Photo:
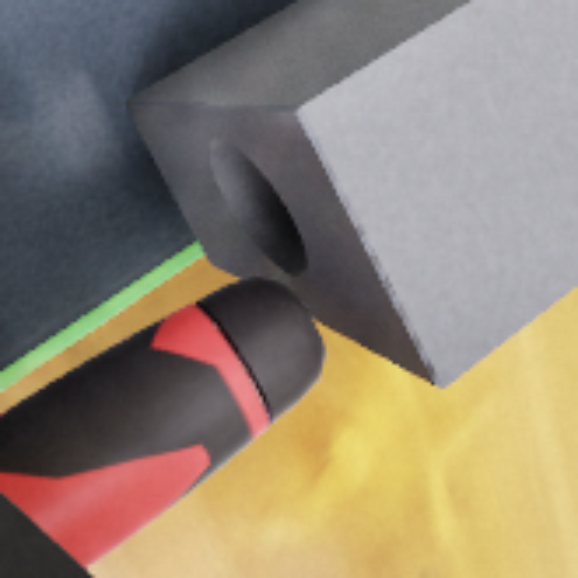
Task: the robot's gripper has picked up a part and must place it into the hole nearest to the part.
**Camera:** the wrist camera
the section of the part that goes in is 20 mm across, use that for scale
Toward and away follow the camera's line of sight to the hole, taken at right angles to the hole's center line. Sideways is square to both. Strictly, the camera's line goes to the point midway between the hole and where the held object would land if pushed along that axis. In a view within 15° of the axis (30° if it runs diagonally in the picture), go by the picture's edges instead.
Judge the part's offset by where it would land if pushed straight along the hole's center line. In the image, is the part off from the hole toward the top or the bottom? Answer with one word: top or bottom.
bottom
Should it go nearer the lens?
No
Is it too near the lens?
Yes
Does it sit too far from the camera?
No.
